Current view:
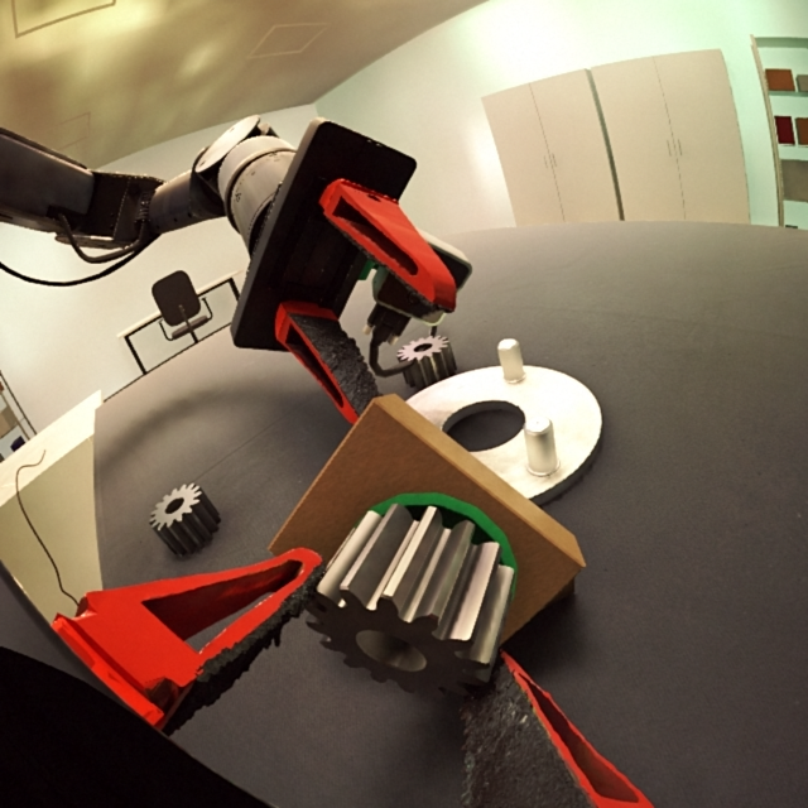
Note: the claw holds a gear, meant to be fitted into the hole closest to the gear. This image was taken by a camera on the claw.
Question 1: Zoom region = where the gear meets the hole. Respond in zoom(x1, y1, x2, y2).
zoom(290, 420, 670, 800)
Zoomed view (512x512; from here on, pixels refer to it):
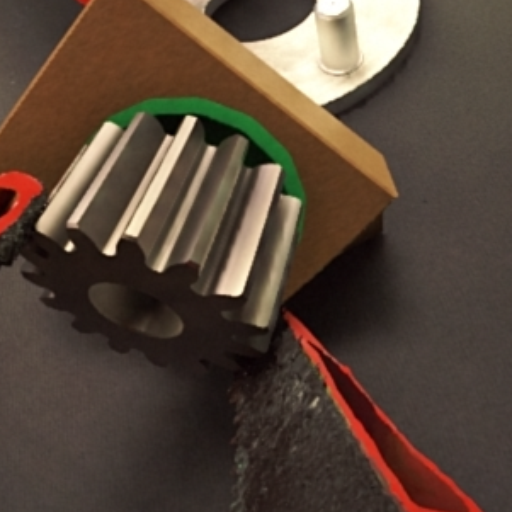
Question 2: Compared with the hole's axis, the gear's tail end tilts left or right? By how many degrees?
Left, 2 degrees
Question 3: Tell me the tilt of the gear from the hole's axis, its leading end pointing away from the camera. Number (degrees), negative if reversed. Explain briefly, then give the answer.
Leading end at [188, 199]
20 mm back along its center line: [147, 286]
If it were straight, that would be at [164, 256]
The difference has a component of 40.7 px away from the camera
At about 4.97 px/mm, that's 40.7 / 4.97 = 8.2 mm
Its tail end leans asin(8.2 / 20) = 24° that way, so its leading end points towards the camera
Final answer: -24
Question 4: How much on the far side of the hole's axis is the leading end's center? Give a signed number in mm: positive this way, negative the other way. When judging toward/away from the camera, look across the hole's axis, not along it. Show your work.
Leading end at [188, 199], hole at [184, 209]
Gap along the axis ≈ 13.3 mm
Pushed straight in, it lands at [199, 170]
Its miss has a component of 42.5 px towards the camera
Scale that way ≈ 4.2 px/mm
Offset = 42.5 / 4.2 = 10.1 mm
Final answer: -10.1
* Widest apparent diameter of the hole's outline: 204 px
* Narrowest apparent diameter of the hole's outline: 175 px
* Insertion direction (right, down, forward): [0.24, -0.08, 0.97]
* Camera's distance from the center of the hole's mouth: 12.1 cm
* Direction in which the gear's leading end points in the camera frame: [0.37, -0.45, 0.82]
